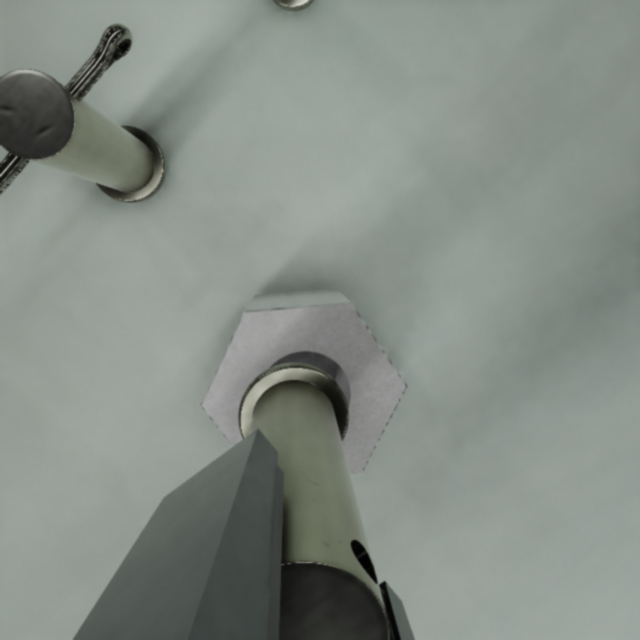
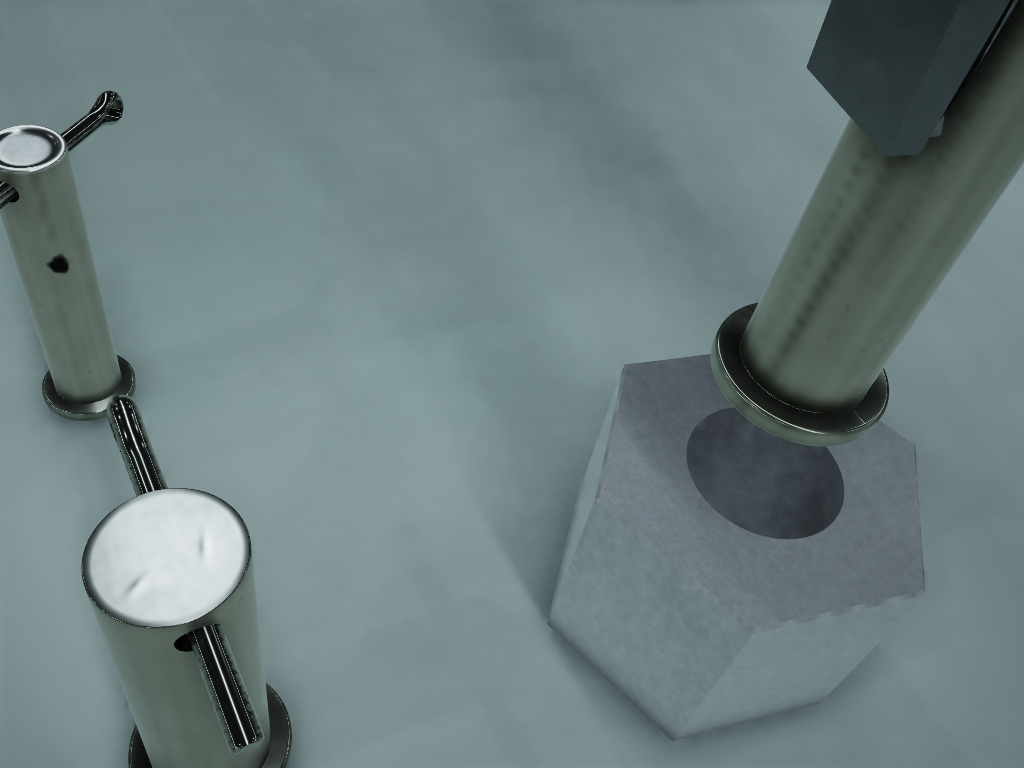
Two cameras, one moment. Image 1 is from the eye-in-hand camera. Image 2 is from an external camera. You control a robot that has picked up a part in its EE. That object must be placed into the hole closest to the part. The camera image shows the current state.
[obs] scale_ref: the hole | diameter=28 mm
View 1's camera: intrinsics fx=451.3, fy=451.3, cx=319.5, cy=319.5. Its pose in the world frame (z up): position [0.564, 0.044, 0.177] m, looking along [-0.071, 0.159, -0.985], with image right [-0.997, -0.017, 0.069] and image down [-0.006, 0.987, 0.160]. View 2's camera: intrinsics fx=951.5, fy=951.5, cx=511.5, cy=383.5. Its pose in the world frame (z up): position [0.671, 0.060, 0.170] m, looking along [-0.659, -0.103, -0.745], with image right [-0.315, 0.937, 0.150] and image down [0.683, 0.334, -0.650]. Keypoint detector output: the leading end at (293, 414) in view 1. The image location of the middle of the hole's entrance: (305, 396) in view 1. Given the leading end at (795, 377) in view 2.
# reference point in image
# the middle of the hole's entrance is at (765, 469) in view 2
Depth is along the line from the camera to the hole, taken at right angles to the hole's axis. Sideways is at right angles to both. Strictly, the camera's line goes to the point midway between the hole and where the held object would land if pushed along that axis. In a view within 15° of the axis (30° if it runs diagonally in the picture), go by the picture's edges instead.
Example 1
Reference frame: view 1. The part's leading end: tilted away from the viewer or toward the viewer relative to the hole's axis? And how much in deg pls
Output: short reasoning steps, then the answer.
Leading end at (293, 414)
50 mm back along its center line: (296, 550)
If it were straight, that would be at (298, 547)
The difference has a component of 3.0 px away from the viewer
At about 6.6 px/mm, that's 3.0 / 6.6 = 0.5 mm
Its tail end leans asin(0.5 / 50) = 1° that way, so its leading end points toward the viewer
Answer: toward, 1°

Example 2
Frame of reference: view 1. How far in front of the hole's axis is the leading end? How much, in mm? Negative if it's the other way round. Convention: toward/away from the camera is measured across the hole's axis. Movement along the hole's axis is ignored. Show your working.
View 1: leading end at (293, 414), hole at (305, 396)
View 2: leading end at (795, 377), hole at (765, 469)
Let g be the gap along the axis, d the offset away from view 1's camera, and s the offset to the right in view 1
s ≈ -3.4 mm
In view 1 it looks 4.0 mm out along the axis: 0.32 g + 0.95 d + 0.04 s = 4.0
In view 2 it looks 14.2 mm out along the axis: 0.68 g + 0.24 d + 0.69 s = 14.2
Solving: g = 25.9 mm, d = -4.4 mm
Answer: 4.4
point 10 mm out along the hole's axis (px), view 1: (306, 407)
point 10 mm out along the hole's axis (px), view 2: (786, 434)
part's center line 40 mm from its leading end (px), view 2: (922, 158)
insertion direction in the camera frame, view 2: [-0.15, 0.65, 0.74]
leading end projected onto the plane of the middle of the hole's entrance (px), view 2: (738, 477)
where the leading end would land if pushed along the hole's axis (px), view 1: (292, 382)

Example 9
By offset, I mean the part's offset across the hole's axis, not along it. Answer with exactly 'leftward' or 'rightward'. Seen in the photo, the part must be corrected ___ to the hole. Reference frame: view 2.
rightward

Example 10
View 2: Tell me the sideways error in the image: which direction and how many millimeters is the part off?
Left, 3.2 mm
